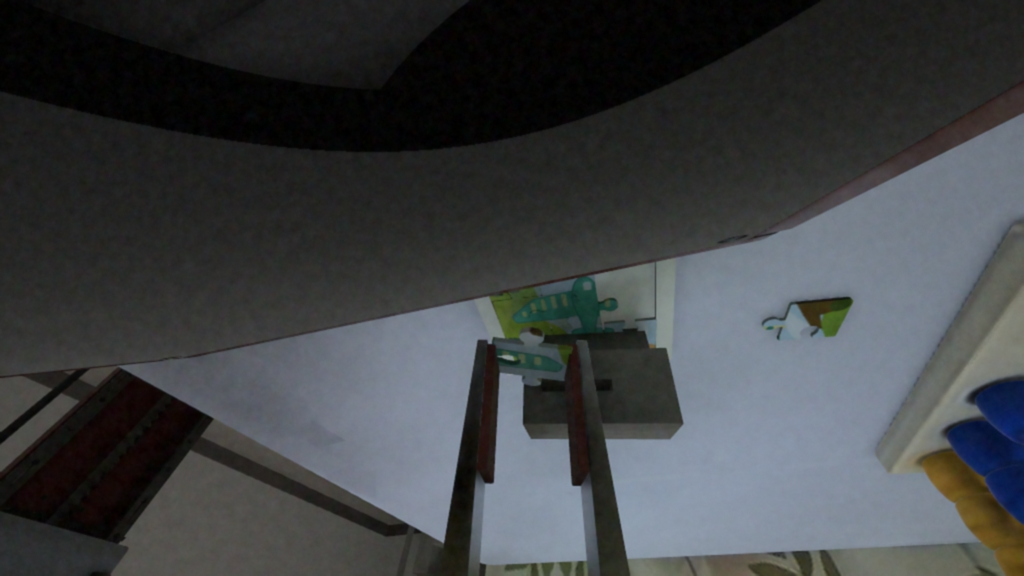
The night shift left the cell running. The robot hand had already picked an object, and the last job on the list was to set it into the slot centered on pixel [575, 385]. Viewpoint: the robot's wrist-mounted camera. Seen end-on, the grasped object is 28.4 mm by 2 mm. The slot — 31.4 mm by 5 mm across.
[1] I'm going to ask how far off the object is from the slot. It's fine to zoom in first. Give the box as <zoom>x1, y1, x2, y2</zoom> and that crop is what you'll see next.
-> <zoom>400, 220, 690, 510</zoom>
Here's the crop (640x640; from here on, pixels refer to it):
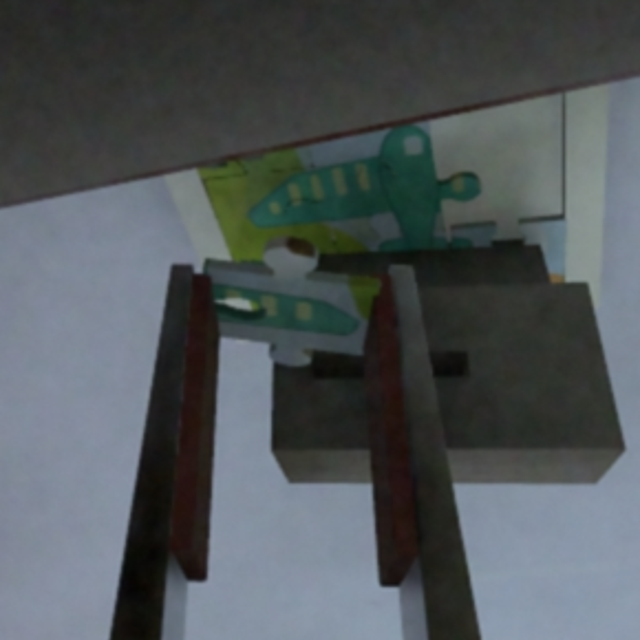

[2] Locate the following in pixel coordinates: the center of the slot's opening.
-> [386, 365]

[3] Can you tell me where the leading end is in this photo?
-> [290, 361]

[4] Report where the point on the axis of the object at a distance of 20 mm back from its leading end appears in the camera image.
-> [290, 320]

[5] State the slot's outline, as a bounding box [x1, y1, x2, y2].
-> [307, 351, 470, 379]

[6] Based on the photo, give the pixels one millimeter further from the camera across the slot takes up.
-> 5.0

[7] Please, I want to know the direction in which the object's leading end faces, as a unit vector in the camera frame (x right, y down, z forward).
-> [0.04, 0.58, 0.81]

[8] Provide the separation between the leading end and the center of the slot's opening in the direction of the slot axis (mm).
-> 2.0

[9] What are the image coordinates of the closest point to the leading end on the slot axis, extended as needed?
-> [386, 361]

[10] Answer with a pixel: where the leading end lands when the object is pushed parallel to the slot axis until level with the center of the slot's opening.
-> [291, 364]

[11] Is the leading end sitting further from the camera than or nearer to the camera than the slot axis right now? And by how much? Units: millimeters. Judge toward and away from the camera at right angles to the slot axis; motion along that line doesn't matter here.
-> 4.0 mm further

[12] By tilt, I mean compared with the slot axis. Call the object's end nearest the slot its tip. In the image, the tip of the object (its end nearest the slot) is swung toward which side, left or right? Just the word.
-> left

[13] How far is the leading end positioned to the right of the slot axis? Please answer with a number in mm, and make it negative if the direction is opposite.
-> -18.6

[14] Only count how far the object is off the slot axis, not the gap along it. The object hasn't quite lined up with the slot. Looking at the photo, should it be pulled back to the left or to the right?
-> It should be pulled back to the right.

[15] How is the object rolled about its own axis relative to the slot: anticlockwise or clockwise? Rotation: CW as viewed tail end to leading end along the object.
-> clockwise

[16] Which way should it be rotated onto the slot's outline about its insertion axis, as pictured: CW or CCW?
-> CCW

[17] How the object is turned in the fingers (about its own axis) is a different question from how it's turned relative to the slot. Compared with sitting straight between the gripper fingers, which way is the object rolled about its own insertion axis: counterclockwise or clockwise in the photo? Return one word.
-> clockwise

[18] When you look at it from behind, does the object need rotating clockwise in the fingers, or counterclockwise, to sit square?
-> counterclockwise
